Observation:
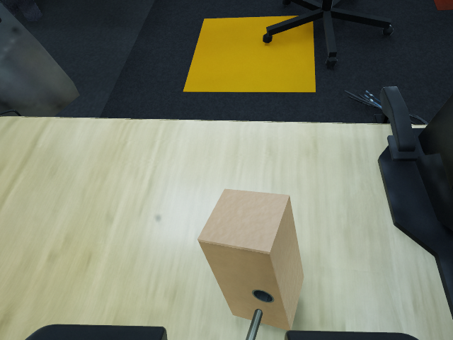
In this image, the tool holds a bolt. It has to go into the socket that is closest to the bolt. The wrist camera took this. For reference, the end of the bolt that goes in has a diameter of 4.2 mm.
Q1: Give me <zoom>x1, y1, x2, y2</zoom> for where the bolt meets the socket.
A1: <zoom>200, 240, 300, 340</zoom>
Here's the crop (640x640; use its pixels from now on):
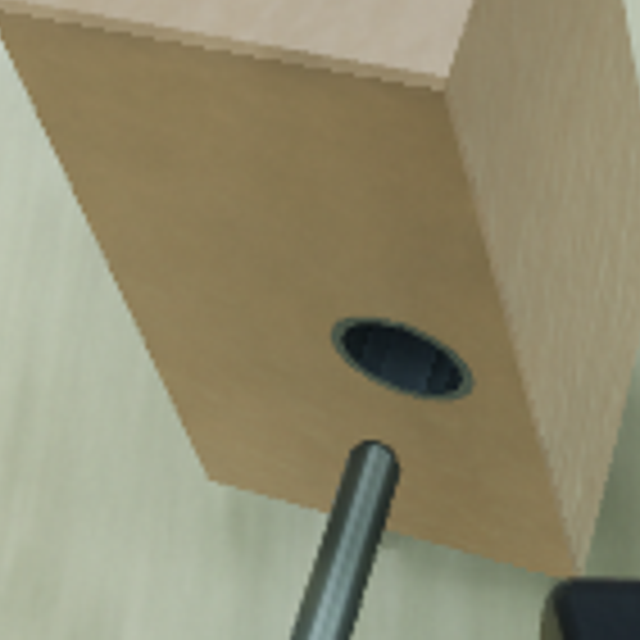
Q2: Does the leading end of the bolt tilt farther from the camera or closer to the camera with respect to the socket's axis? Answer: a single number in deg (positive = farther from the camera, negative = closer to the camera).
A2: 4.6
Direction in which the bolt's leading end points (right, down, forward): [0.35, -0.60, 0.72]
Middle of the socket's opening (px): (401, 359)
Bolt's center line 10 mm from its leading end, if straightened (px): (338, 575)
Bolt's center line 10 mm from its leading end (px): (341, 571)
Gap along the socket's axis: 8 mm
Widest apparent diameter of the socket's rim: 128 px
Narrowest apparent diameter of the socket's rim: 55 px
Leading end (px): (378, 451)
